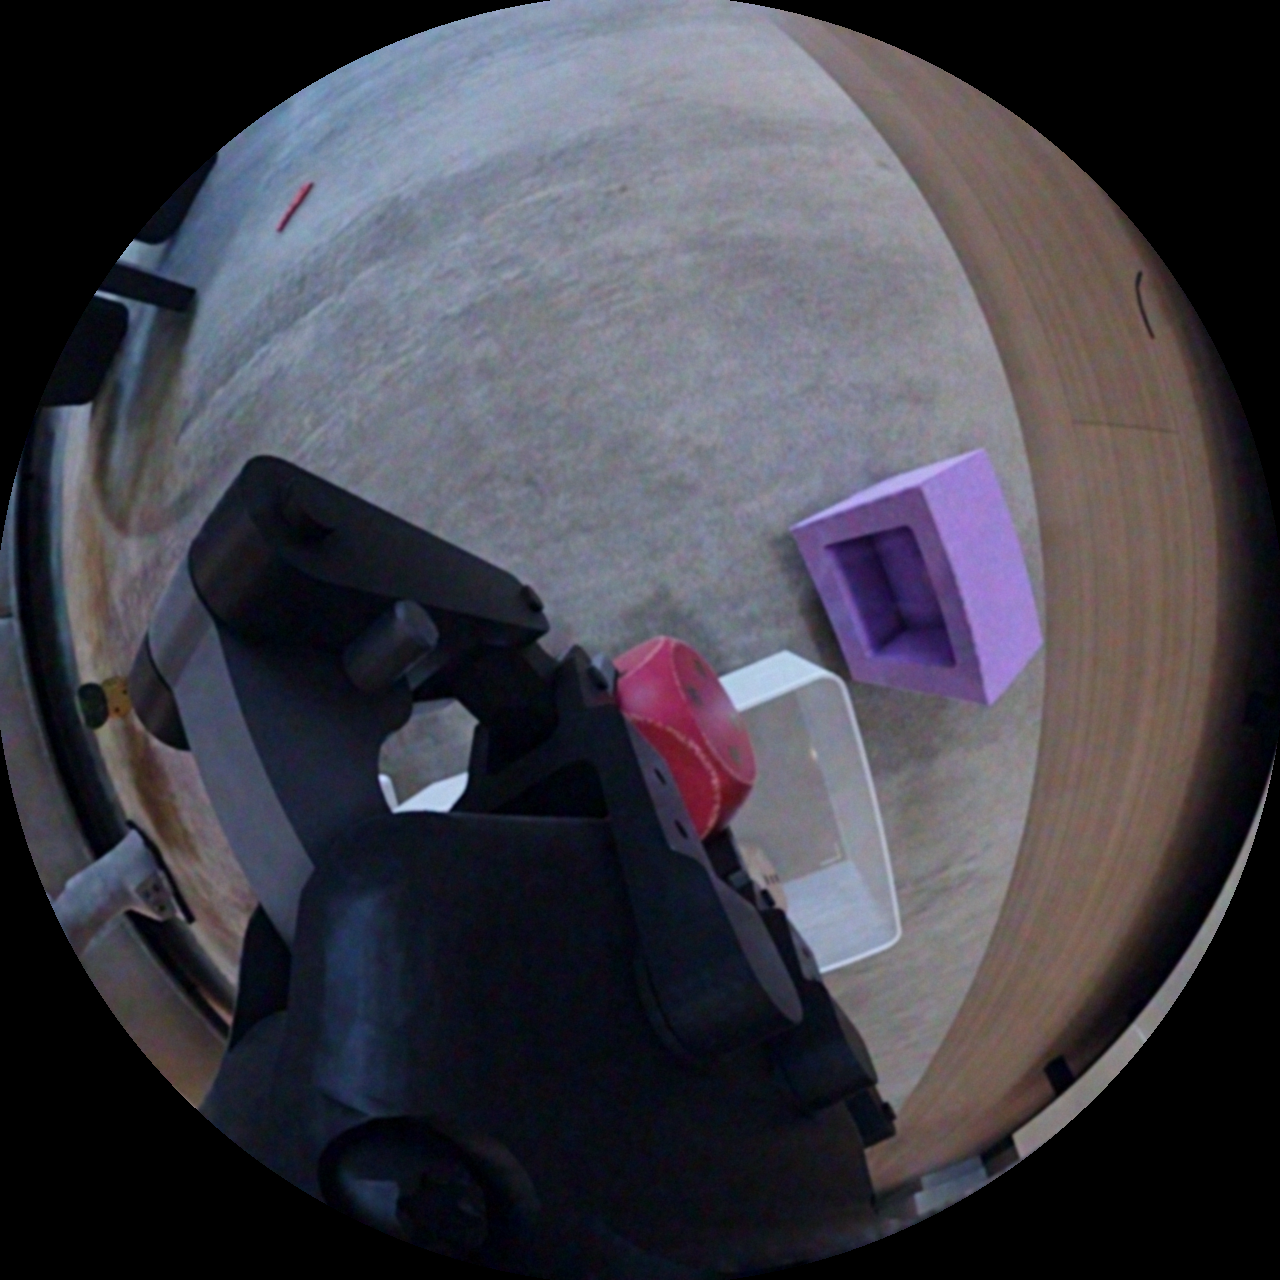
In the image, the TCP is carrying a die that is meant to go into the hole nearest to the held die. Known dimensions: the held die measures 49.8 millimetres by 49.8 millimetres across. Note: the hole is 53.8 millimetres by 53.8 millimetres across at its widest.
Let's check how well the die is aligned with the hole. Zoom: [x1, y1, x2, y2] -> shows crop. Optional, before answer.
[610, 310, 1120, 820]
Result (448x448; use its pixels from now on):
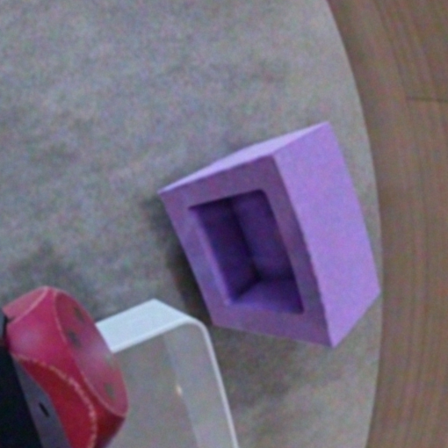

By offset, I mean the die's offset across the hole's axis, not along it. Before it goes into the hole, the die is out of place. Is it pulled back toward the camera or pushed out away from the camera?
Pulled back

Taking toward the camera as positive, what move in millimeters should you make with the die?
-16.6 mm

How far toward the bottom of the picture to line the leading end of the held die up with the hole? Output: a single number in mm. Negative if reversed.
0.4

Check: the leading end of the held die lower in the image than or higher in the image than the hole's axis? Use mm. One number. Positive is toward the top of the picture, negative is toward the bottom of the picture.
0.4

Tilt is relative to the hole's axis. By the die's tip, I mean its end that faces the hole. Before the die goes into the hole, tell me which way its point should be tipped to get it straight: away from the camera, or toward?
Away

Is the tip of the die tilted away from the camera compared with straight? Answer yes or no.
no

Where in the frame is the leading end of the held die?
(94, 351)

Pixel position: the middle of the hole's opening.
(242, 255)

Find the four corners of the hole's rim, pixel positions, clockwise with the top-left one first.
(185, 207), (263, 187), (305, 315), (224, 305)

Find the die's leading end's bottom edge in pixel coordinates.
(130, 417)

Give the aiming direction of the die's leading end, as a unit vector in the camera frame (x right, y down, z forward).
[0.80, -0.51, -0.32]

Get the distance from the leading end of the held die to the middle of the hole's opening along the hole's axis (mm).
82.7 mm

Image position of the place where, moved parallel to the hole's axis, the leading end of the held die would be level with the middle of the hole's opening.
(262, 240)

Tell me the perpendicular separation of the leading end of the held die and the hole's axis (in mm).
16.6 mm
